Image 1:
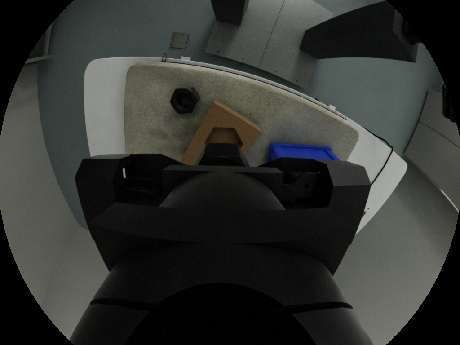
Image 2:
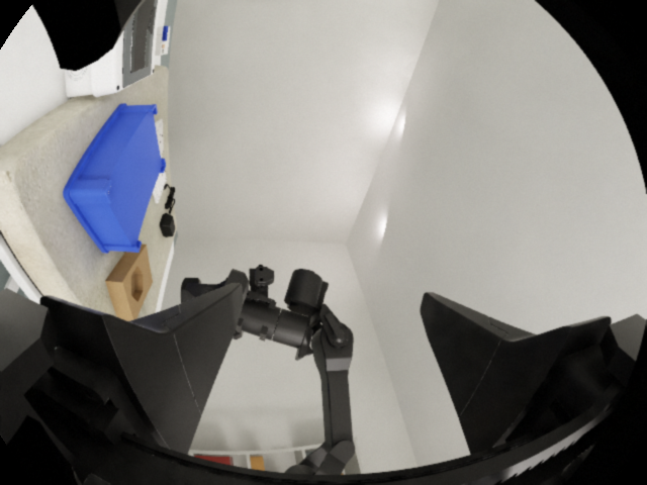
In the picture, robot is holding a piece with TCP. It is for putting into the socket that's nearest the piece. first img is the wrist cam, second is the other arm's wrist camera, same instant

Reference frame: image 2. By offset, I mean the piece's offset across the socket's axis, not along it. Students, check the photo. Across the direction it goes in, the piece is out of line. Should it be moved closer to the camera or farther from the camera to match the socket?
Farther

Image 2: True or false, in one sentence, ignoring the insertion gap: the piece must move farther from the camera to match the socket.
True, it must move farther from the camera.

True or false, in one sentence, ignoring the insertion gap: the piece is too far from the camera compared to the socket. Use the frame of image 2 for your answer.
False, it is not too far from the camera.

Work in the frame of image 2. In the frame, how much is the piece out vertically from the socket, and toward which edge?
13.7 mm, toward the bottom edge

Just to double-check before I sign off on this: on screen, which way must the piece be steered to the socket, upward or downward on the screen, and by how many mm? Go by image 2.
Upward, 13.7 mm
